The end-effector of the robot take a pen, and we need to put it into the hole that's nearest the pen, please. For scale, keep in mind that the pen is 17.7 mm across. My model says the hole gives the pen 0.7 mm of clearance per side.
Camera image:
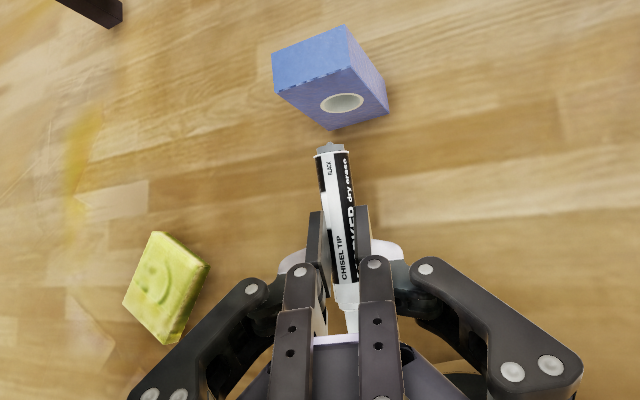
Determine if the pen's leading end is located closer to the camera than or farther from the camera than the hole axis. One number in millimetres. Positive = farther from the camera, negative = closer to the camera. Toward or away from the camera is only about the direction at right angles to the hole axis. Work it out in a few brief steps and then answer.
Leading end at x=329, y=141, hole at x=341, y=103
Gap along the axis ≈ 21.2 mm
Pushed straight in, it lands at x=324, y=102
Its miss has a component of 3.4 px closer to the camera
Scale that way ≈ 0.86 px/mm
Offset = 3.4 / 0.86 = 4.0 mm
Answer: -4.0
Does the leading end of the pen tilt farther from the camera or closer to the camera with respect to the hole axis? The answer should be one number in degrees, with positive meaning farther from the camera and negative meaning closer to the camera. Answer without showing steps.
-10
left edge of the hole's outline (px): x=323, y=106
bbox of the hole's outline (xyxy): [323, 94, 360, 111]
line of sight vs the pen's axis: 80°
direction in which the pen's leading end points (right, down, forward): [-0.14, -0.99, 0.03]
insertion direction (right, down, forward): [-0.11, -0.97, 0.21]
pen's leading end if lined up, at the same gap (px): x=347, y=142
